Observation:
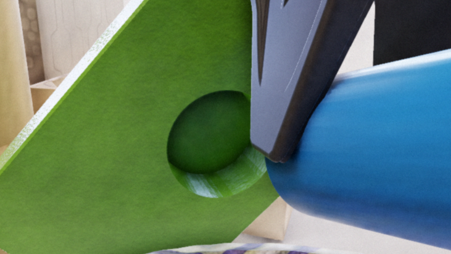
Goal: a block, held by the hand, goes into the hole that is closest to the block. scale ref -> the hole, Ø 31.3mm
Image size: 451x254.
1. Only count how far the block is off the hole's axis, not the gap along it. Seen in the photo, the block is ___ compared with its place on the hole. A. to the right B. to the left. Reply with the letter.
A

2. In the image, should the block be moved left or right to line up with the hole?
Left

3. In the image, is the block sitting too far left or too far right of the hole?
Right

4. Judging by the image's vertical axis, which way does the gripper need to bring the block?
Down

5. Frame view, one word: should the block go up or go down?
down

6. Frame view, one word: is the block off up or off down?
up

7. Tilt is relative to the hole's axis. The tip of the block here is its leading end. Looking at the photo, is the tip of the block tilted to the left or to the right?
To the left.

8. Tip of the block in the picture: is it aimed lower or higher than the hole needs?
lower

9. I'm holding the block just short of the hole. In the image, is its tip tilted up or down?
Down
